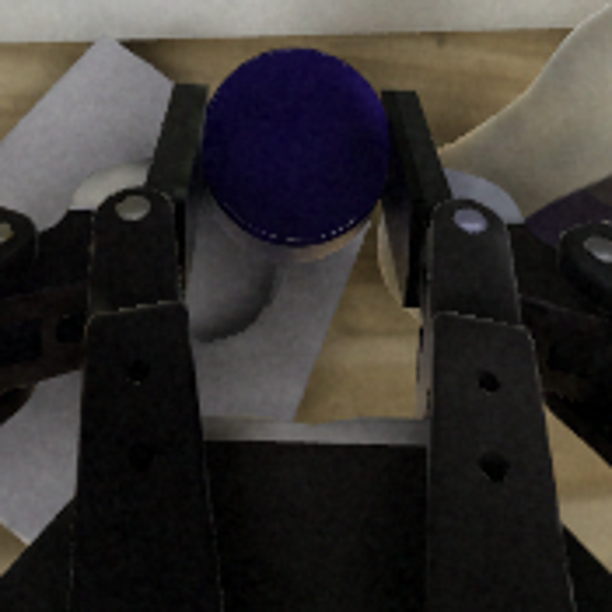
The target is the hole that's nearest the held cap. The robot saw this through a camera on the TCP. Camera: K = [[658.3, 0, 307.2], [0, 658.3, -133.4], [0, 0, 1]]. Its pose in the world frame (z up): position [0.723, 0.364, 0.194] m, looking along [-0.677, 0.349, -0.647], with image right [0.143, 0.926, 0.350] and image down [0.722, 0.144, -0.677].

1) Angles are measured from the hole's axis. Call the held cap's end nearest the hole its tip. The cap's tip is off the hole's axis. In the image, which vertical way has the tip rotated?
Up
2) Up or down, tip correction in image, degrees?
Down 6°
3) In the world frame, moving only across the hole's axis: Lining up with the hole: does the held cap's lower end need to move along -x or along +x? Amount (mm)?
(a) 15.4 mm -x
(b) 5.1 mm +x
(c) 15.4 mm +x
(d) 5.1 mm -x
b
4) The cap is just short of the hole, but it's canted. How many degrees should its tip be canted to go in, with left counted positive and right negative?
+16°
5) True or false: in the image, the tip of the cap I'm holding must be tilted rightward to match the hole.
False
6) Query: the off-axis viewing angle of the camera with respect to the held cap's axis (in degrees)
17
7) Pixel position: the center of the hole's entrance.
[209, 241]
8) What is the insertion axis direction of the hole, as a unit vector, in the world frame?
[0.00, 0.00, -1.00]
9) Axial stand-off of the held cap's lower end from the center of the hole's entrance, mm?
39.2 mm
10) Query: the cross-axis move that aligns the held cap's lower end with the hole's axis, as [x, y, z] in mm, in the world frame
[5.1, -8.9, 0.0]
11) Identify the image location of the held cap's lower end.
[293, 157]
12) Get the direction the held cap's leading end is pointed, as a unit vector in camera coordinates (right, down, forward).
[-0.07, 0.65, 0.76]
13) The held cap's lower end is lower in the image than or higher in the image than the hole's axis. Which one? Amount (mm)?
6.4 mm higher
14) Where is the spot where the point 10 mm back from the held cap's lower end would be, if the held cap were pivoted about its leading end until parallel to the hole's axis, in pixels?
[309, 139]
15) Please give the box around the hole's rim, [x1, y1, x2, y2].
[125, 156, 287, 341]
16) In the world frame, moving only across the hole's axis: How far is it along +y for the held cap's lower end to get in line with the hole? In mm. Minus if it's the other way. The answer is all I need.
-8.9
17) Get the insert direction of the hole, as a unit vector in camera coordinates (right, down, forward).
[-0.35, 0.68, 0.65]
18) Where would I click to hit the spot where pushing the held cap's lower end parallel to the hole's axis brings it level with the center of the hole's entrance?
[242, 217]
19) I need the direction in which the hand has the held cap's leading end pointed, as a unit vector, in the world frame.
[-0.06, 0.29, -0.95]
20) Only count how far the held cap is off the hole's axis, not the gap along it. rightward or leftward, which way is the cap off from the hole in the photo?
rightward
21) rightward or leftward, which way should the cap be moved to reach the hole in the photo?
leftward
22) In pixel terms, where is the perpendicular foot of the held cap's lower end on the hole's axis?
[256, 183]
